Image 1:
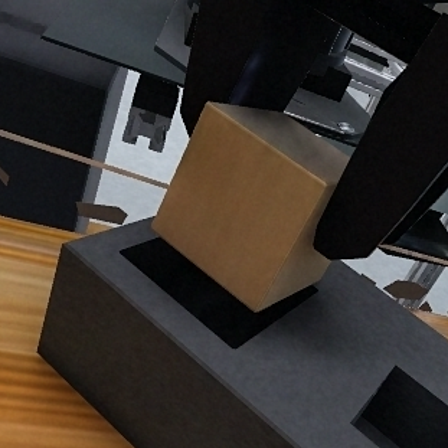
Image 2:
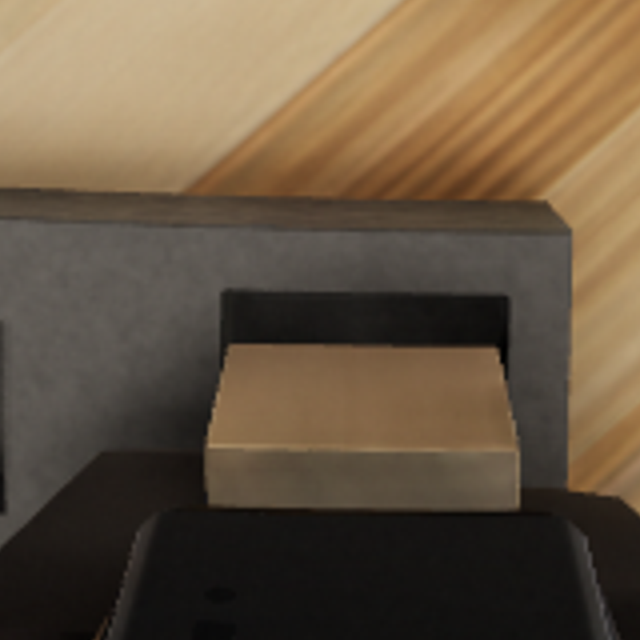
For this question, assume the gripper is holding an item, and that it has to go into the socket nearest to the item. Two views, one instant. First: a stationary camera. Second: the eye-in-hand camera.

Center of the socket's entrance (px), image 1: (226, 272)
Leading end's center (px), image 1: (241, 257)
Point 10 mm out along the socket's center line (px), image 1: (242, 237)
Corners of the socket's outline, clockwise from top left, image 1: (117, 251), (221, 215), (319, 290), (234, 350)
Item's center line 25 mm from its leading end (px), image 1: (291, 161)
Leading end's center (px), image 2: (362, 467)
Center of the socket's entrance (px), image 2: (364, 433)
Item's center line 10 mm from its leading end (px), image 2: (362, 503)
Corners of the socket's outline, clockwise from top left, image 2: (220, 289), (510, 294), (505, 569), (221, 564)
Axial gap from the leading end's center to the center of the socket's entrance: 0.0034 m
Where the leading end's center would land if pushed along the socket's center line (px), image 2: (362, 459)
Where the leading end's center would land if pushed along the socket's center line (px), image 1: (236, 268)
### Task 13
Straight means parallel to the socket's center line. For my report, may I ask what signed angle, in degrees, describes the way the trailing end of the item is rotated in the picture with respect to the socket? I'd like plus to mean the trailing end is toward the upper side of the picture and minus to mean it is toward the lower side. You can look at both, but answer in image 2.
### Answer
-8.5°
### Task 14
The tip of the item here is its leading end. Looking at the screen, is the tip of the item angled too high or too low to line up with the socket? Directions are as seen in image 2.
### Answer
Too high
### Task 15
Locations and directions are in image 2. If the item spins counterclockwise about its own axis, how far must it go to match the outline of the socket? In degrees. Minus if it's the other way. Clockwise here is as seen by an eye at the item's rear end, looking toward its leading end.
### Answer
-0.2
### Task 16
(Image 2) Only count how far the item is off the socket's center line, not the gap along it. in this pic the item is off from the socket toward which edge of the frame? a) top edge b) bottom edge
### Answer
b
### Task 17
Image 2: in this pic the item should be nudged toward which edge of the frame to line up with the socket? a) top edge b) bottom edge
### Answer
a
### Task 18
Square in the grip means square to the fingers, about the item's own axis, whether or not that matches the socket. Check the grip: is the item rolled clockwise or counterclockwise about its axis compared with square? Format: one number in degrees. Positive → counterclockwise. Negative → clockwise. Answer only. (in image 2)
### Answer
+0.6
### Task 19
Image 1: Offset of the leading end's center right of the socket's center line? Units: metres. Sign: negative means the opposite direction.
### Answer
+0.0015
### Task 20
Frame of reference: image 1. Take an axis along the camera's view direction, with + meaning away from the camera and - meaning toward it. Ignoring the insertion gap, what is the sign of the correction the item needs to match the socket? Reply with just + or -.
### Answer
-
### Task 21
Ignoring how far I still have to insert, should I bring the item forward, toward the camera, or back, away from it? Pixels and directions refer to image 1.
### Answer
I should bring it forward.
